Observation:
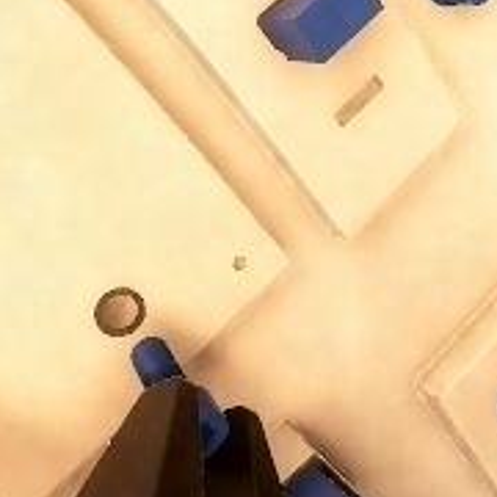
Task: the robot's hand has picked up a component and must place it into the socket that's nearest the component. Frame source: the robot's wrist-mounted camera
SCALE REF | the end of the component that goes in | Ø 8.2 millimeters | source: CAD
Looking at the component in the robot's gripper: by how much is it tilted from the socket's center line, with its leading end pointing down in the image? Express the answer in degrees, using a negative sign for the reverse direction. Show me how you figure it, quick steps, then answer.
Leading end at (148, 352)
10 mm back along its center line: (163, 380)
If it were straight, that would be at (163, 373)
The difference has a component of 7.3 px down in the image
At about 4.52 px/mm, that's 7.3 / 4.52 = 1.6 mm
Its tail end leans asin(1.6 / 10) = 9° that way, so its leading end points up in the image
Answer: -9
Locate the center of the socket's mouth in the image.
(120, 312)
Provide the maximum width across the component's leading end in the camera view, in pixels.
40 px
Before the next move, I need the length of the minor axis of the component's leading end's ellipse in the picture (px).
30 px
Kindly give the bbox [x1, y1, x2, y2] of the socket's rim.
[102, 295, 138, 329]
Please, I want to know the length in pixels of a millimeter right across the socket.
4.1
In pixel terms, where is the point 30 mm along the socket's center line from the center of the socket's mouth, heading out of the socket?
(157, 368)
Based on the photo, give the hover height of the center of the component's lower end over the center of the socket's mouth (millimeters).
23.2 mm
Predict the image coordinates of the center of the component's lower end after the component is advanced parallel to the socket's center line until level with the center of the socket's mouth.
(120, 311)
